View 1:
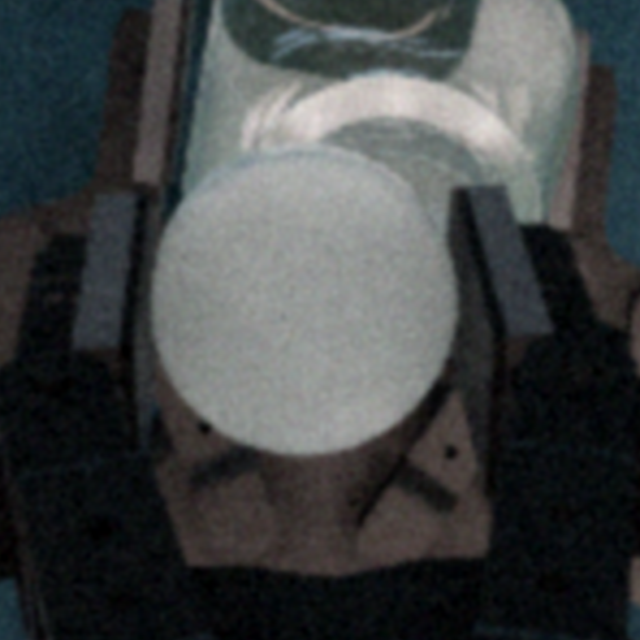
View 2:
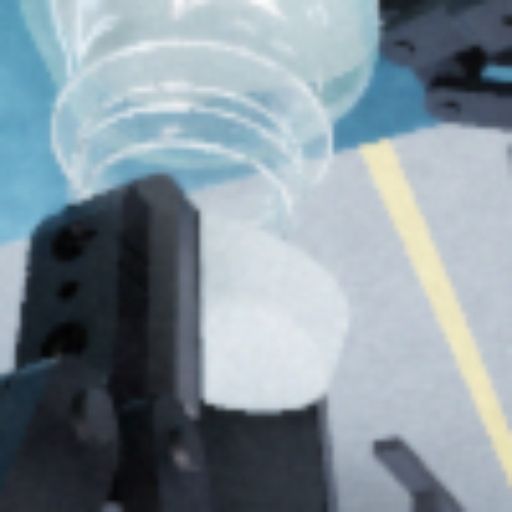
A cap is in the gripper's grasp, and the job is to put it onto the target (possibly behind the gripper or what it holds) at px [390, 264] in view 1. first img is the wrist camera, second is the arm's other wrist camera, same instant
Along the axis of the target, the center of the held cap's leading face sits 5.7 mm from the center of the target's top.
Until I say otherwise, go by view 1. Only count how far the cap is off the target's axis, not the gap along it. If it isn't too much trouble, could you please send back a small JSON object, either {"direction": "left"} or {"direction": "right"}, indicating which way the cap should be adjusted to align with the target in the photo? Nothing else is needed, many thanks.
{"direction": "right"}
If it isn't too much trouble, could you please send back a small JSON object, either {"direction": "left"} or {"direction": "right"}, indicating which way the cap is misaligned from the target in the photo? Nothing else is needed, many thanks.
{"direction": "left"}
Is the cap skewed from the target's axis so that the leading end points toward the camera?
no
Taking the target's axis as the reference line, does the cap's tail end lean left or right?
right
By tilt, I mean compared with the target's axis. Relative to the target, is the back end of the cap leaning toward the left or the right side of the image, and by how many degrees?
Toward the right side, 3 degrees
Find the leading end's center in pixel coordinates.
(301, 289)
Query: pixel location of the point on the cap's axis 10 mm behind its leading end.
(304, 304)
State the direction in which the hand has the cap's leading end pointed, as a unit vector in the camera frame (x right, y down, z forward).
[-0.07, -0.12, 0.99]
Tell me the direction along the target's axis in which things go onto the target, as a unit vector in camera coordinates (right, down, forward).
[-0.02, -0.38, 0.93]
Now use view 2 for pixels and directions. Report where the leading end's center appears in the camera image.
(225, 287)
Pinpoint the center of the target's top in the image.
(185, 215)
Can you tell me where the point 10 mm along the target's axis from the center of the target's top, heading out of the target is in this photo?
(180, 271)
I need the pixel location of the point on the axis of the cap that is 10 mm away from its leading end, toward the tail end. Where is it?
(205, 343)
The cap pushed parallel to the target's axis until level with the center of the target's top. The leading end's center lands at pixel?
(226, 256)
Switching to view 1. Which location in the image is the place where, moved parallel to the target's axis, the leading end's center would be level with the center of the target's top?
(302, 271)
